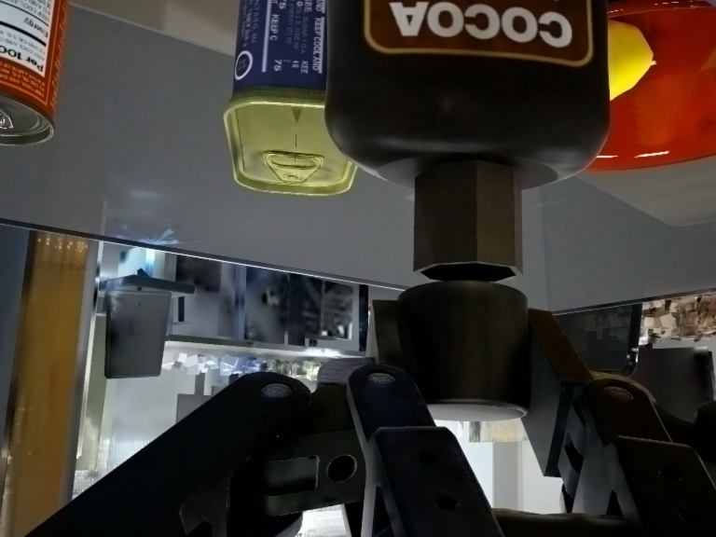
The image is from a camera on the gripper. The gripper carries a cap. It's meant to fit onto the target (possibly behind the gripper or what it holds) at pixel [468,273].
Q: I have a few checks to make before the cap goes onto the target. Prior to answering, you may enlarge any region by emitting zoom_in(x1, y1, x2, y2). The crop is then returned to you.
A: zoom_in(340, 210, 580, 450)
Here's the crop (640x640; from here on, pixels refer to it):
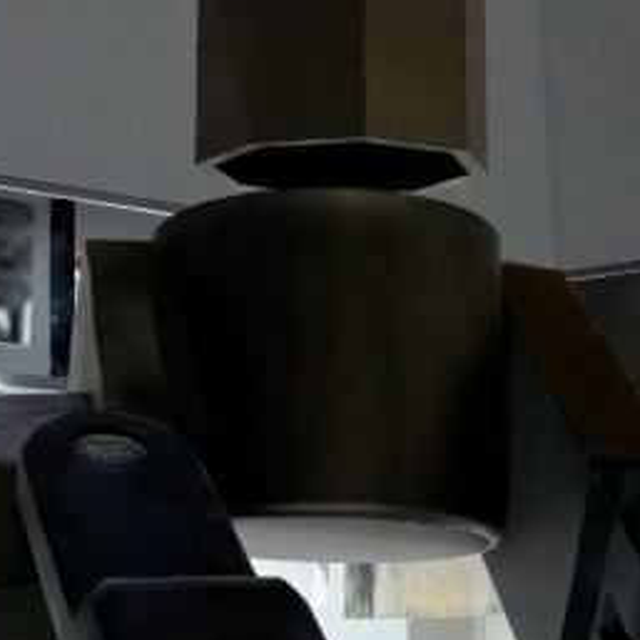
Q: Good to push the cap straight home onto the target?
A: No. Swing the cap's rear end 7° away from the camera, pivoting on its leading end. Shift the cap 0.0015 m right and 0.0027 m toward the camera. Then guide it straight on.
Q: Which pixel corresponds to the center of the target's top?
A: [341, 170]
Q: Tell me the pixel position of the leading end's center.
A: [323, 238]
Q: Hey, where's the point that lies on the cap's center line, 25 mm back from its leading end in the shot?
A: [321, 524]
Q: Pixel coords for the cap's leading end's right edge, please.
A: [501, 240]
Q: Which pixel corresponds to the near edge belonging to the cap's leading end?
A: [322, 184]
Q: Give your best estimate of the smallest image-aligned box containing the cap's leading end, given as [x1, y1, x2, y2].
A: [153, 184, 500, 284]
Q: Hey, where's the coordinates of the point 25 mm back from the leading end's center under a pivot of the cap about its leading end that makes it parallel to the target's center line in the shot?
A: [323, 527]
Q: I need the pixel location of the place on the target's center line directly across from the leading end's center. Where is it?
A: [341, 233]
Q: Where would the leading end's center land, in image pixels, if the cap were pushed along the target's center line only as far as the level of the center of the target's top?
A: [323, 177]
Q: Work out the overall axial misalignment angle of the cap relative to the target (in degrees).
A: 7°
